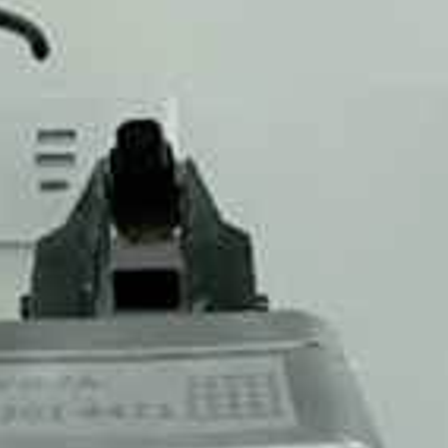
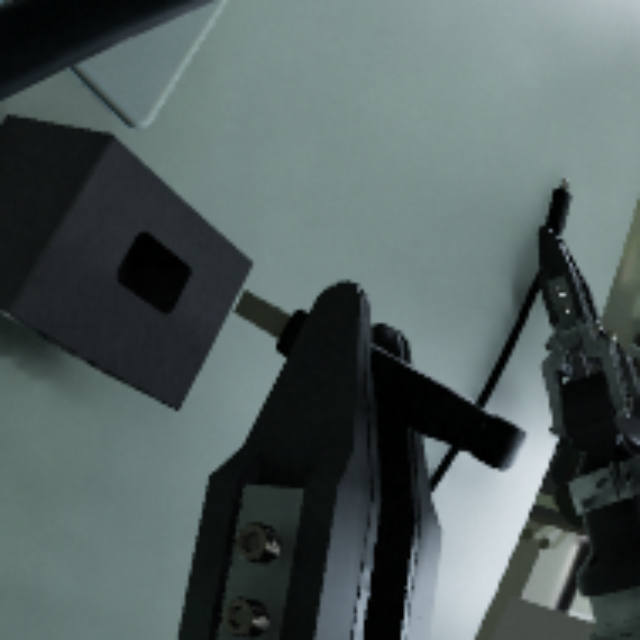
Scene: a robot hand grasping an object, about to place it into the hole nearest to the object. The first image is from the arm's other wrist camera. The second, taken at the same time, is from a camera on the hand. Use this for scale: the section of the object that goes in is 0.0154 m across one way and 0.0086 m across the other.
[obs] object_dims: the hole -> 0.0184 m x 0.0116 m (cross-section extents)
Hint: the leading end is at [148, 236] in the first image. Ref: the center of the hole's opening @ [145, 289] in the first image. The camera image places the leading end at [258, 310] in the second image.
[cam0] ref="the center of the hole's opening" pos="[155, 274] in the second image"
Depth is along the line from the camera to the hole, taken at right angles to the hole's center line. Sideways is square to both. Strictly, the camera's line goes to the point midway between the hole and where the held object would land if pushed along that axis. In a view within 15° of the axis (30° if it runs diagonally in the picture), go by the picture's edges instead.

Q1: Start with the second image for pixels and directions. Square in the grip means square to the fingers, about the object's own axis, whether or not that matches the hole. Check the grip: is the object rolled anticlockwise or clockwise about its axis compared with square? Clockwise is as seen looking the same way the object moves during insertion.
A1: anticlockwise
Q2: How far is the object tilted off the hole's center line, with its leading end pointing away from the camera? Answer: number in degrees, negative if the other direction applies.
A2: 2
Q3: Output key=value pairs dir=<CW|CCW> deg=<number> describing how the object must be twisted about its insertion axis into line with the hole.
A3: dir=CW deg=8
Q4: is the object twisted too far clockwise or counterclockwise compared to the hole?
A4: counterclockwise
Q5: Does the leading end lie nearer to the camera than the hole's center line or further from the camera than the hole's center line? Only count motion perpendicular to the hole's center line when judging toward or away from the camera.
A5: further
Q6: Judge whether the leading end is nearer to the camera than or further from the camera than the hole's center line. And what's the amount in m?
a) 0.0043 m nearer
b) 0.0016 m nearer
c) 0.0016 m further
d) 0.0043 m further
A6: c
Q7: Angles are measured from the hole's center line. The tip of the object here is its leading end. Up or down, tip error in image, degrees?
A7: Up 9°
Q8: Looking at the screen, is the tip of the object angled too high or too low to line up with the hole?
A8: Too high
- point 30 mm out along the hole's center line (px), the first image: [141, 230]
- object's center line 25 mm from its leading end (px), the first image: [145, 195]
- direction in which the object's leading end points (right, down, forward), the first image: [0.06, 0.49, 0.87]
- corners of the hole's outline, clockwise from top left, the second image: [141, 226], [194, 269], [168, 317], [112, 278]
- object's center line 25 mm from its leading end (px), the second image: [361, 369]
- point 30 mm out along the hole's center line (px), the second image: [266, 312]
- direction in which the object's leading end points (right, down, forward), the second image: [-0.72, -0.24, 0.65]
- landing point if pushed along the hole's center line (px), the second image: [160, 276]
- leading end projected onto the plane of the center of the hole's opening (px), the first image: [151, 288]
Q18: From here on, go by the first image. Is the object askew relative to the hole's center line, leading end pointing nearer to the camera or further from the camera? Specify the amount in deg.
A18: 9° further
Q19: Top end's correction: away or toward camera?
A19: away
